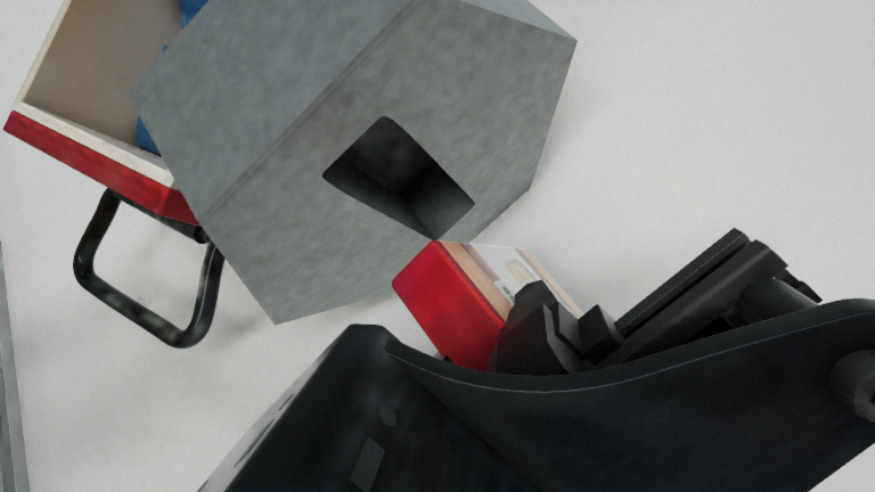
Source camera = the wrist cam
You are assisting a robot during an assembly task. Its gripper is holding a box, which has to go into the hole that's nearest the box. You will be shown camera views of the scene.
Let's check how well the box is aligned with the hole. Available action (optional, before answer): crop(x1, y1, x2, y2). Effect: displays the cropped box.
crop(200, 20, 560, 380)
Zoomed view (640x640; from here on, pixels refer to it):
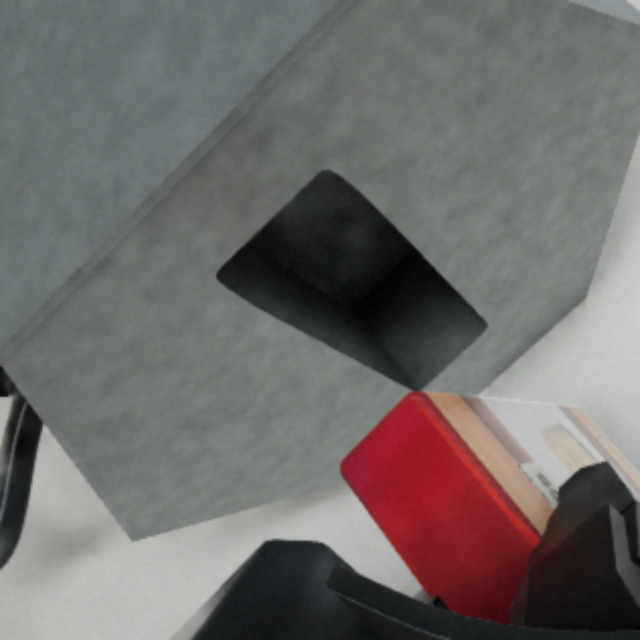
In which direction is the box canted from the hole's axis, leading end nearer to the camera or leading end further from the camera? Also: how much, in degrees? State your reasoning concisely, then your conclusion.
If it were straight, the box would be seen about 73° from end-on
It's seen about 74° from end-on
Its back end leans 74 - 73 = 1° further from the camera, so its leading end points nearer to the camera
=> 1° nearer
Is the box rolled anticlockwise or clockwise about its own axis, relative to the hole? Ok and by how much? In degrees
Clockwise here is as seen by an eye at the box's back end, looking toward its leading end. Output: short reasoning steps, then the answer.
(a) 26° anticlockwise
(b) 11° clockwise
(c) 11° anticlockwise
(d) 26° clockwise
Across its leading end, its midline runs from (447, 459) to (513, 394)
Matched to the hole, that would run from (444, 458) to (516, 395)
So it's rolled about 11° anticlockwise
=> c
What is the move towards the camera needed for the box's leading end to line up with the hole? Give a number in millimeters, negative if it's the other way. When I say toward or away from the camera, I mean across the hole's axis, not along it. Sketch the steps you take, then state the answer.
Leading end at (480, 427), hole at (385, 308)
Gap along the axis ≈ 25.6 mm
Pushed straight in, it lands at (396, 326)
Its miss has a component of 21.2 px further from the camera
Scale that way ≈ 2.56 px/mm
Offset = 21.2 / 2.56 = 8.3 mm
=> 8.3
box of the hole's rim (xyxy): [207, 160, 493, 393]
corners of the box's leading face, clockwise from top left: (411, 382), (576, 401), (521, 454), (330, 466)
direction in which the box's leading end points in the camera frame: [-0.59, -0.73, 0.34]
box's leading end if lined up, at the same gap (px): (472, 414)
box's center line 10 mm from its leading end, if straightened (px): (516, 470)
